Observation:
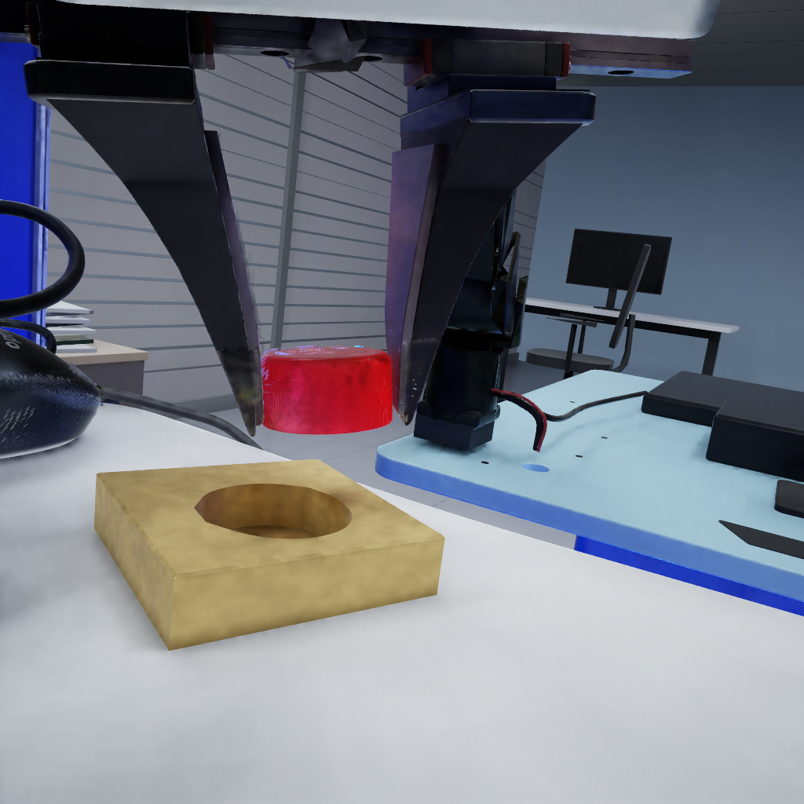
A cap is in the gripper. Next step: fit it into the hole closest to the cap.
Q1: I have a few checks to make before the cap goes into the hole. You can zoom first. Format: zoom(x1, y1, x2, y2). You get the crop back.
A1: zoom(110, 260, 500, 650)
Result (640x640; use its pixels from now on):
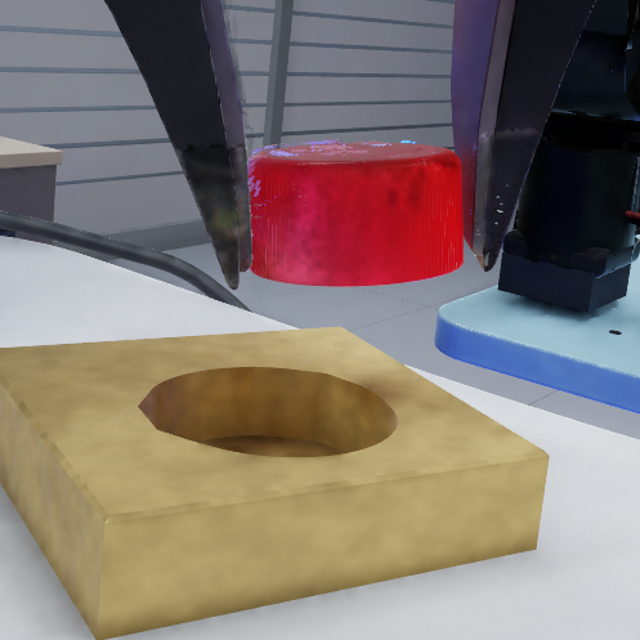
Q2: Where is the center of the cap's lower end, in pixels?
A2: (352,270)
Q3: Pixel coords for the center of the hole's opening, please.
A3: (272,407)
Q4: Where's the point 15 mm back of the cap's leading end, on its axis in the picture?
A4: (349,171)
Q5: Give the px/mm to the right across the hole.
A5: 7.2
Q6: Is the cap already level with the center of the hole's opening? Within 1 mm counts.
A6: No
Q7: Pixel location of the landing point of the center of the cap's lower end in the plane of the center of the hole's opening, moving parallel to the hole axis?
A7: (340,381)
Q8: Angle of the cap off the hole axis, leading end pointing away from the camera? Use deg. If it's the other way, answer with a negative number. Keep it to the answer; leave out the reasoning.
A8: -2
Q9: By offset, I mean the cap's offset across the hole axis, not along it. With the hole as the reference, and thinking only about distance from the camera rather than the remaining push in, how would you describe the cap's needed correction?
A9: Closer to the camera
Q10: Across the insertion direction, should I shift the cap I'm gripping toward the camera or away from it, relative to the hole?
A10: I should shift it toward the camera.
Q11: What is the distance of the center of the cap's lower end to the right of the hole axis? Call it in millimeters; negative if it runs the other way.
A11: +10
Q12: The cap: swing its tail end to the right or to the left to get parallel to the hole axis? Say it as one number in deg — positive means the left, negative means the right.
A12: -7
